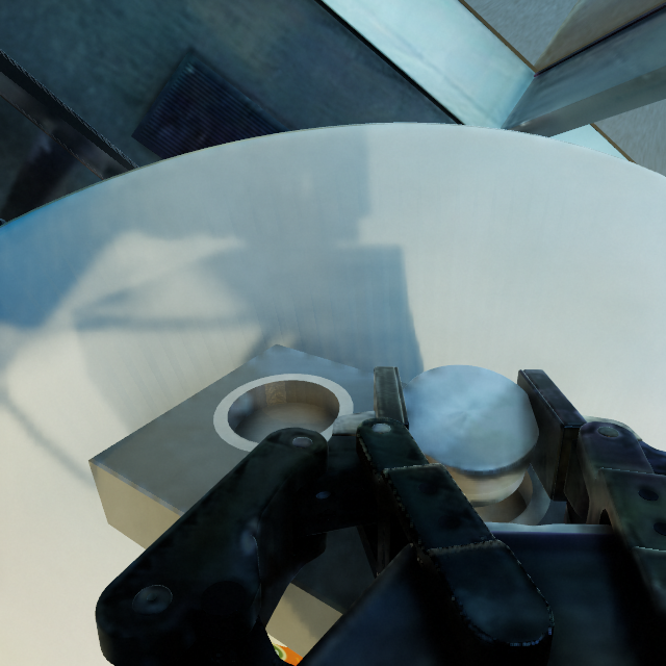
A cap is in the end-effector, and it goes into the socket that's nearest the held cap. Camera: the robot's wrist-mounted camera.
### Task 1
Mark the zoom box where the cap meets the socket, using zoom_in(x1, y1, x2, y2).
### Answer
zoom_in(290, 370, 550, 630)
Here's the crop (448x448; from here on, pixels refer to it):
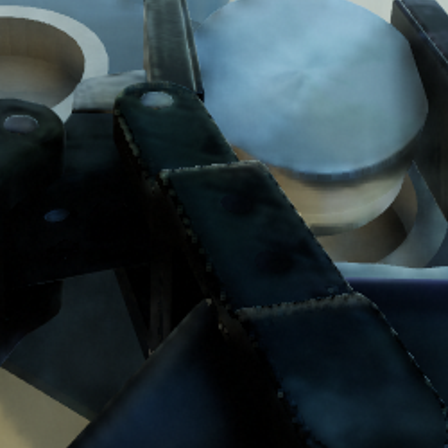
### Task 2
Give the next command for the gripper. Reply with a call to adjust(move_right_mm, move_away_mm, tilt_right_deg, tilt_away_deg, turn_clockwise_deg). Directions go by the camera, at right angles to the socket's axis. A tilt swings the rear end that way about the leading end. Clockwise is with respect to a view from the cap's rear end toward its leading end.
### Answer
adjust(0.2, -5.3, -3, 13, 0)
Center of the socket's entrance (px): (291, 184)
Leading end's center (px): (293, 140)
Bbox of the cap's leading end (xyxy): [183, 59, 406, 236]
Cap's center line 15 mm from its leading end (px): (302, 82)
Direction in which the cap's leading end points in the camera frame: [0.05, 0.77, 0.64]
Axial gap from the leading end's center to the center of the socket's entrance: 5.2 mm
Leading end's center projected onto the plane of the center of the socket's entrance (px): (291, 163)
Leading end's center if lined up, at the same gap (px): (292, 160)
